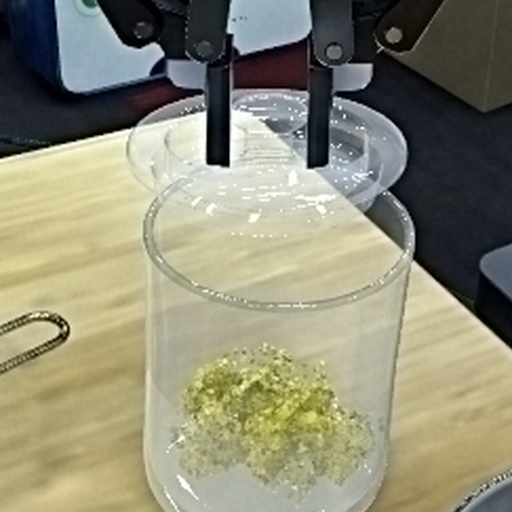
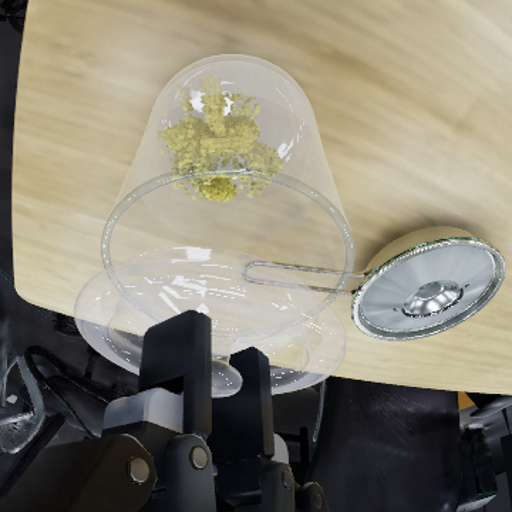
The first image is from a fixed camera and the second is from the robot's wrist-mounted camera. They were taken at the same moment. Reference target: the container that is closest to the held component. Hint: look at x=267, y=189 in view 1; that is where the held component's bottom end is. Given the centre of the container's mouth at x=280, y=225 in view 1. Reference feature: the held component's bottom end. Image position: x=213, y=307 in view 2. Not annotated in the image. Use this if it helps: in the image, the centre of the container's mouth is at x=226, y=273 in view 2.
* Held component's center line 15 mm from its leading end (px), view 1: x=268, y=145
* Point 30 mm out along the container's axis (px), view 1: x=285, y=143
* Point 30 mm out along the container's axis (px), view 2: x=223, y=351
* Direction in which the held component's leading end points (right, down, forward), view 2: [0.14, -0.76, 0.64]
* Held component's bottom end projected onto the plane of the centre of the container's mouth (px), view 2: x=215, y=289
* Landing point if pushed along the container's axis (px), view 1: x=266, y=209

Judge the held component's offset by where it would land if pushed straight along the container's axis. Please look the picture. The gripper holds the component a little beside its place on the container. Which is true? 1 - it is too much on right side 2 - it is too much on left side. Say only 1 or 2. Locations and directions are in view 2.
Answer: 2

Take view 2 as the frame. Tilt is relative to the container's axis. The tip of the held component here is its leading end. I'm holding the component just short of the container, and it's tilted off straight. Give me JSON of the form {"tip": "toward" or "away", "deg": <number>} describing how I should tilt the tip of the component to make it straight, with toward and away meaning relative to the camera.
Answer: {"tip": "away", "deg": 6}

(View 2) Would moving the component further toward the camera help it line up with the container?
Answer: Yes

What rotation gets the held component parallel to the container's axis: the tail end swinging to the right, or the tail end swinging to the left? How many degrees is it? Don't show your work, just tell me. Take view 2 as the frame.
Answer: 5° right
